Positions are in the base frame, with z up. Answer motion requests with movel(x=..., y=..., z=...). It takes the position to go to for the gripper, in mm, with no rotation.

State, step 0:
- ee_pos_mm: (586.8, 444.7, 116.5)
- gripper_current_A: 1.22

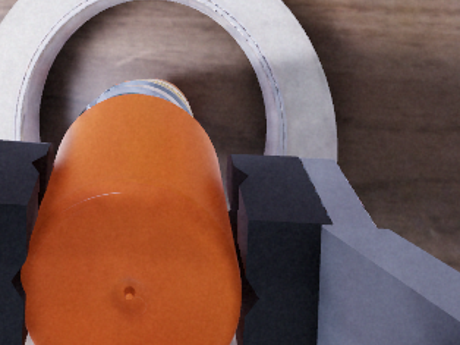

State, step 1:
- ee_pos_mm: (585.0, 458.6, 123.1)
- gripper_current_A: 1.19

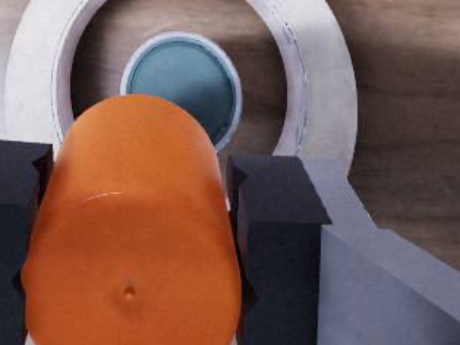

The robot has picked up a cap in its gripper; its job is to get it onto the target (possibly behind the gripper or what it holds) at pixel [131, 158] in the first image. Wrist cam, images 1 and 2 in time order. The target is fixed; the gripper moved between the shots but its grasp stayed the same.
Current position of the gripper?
(585.0, 458.6, 123.1)
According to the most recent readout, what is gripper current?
1.19 A
